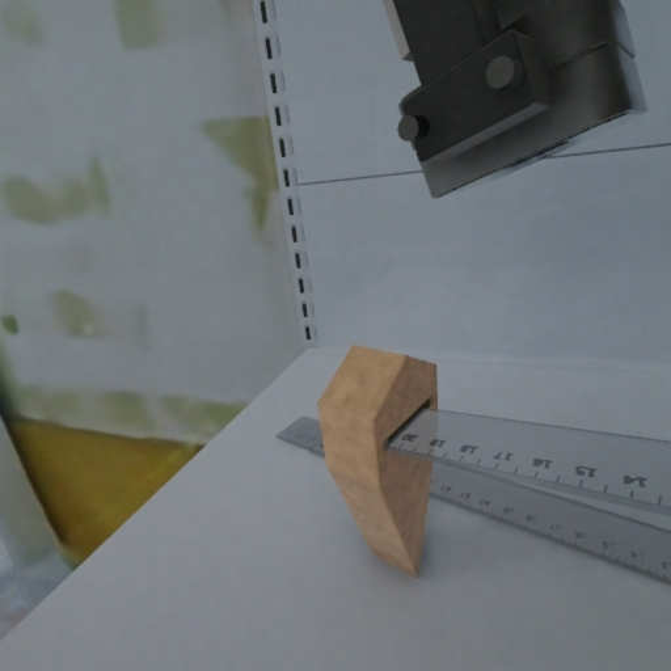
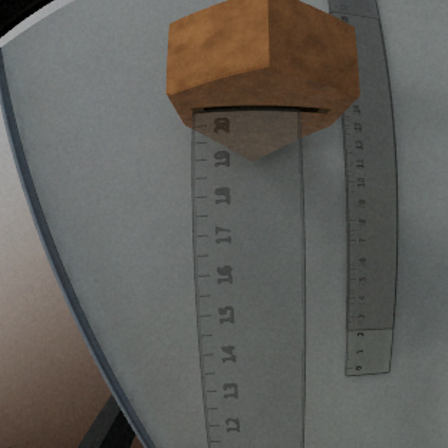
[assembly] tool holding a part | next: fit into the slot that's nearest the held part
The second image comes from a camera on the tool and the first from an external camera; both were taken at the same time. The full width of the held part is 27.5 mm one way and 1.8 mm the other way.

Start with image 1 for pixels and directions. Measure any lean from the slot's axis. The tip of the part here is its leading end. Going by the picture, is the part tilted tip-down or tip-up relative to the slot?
tip-down
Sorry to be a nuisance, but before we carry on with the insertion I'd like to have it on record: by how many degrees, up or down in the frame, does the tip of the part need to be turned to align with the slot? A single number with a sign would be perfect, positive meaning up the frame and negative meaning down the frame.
+6°
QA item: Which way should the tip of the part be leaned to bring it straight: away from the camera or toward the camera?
The tip should be leaned 5° toward the camera.
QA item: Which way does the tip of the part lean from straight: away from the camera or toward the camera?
The tip leans 5° away from the camera.
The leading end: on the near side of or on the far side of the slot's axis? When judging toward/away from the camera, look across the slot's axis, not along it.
near side
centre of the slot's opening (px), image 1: x=410, y=421
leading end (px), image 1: x=405, y=428
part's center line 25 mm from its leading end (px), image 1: x=476, y=440
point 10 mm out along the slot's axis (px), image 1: x=436, y=429
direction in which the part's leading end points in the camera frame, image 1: [-0.76, -0.01, 0.65]
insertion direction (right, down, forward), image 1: [-0.78, -0.14, 0.61]
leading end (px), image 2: x=246, y=109
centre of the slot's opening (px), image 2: x=261, y=108
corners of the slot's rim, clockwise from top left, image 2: x=202, y=107, x=319, y=108, x=316, y=112, x=204, y=112
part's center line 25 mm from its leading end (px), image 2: x=248, y=195
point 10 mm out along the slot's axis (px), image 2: x=261, y=141
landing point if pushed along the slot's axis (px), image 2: x=246, y=108
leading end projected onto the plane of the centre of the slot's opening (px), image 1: x=404, y=427
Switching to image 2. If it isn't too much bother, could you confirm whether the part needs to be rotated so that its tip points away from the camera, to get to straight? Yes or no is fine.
No
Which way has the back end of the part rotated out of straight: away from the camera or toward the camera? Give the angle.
Toward the camera, 8°
